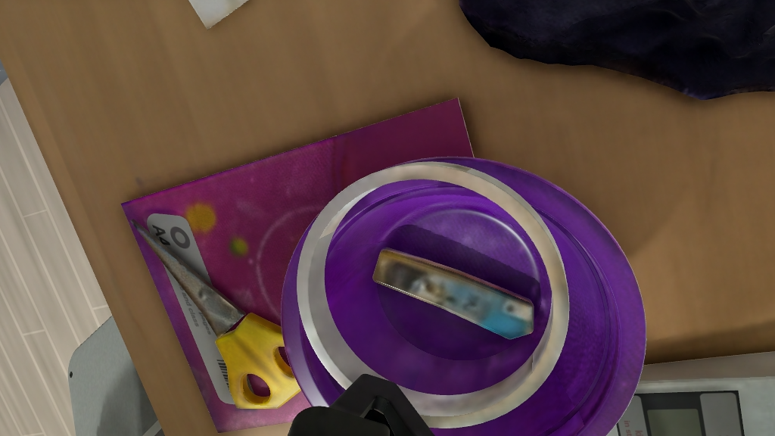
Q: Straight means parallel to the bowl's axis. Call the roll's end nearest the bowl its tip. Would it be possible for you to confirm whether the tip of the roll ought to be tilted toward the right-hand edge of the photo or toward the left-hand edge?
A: It ought to be tilted toward the left-hand edge.
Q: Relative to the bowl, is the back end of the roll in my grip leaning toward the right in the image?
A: No
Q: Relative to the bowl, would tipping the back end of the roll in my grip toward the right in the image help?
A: Yes
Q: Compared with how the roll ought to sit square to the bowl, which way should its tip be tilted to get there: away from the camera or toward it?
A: Toward it
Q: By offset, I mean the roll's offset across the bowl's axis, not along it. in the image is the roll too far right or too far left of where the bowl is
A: too far left
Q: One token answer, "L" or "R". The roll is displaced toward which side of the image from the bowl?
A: L
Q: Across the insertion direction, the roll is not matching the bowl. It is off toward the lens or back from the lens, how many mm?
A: Toward the lens, 33.0 mm.
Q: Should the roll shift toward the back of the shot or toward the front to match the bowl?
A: Toward the back
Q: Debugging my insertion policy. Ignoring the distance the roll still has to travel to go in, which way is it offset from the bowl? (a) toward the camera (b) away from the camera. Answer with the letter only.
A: a
